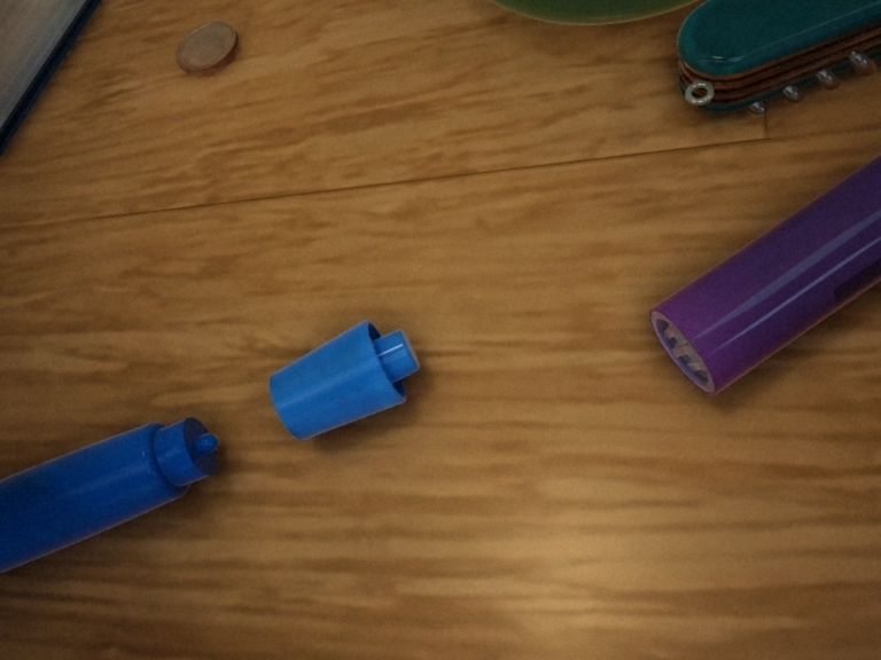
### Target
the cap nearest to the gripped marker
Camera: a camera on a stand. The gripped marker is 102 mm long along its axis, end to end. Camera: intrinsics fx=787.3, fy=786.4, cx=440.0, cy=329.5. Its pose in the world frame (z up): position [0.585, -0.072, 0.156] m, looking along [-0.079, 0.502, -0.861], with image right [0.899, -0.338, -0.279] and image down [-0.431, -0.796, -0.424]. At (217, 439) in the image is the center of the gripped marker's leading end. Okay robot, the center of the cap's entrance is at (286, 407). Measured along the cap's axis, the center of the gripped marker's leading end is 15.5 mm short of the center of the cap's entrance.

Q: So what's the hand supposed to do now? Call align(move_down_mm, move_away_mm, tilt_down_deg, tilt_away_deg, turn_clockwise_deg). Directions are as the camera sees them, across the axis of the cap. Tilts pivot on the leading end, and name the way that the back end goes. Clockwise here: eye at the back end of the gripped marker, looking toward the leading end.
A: align(0.3, 0.1, 3, -2, 0)
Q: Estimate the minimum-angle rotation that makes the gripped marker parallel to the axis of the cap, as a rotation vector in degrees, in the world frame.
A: [0, 0, 4]
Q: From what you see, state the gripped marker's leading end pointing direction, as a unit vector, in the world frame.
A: [1.00, -0.07, 0.00]
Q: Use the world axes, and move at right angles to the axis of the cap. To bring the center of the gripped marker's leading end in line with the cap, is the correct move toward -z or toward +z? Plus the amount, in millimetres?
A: -z, 0.2 mm
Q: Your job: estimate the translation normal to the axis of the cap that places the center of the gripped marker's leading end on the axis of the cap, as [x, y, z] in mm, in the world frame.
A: [0.0, -0.2, -0.2]
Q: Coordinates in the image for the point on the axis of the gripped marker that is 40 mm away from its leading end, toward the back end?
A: (43, 509)
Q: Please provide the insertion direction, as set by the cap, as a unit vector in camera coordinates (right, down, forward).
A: [0.90, -0.43, -0.08]
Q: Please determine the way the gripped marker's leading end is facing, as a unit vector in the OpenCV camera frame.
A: [0.92, -0.37, -0.11]
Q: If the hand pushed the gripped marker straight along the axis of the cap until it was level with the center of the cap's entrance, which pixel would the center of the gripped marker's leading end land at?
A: (286, 406)
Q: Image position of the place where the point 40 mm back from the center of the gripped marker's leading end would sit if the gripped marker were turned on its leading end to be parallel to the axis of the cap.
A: (44, 521)
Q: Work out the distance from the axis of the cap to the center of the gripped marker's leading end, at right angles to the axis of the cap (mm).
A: 0.3 mm
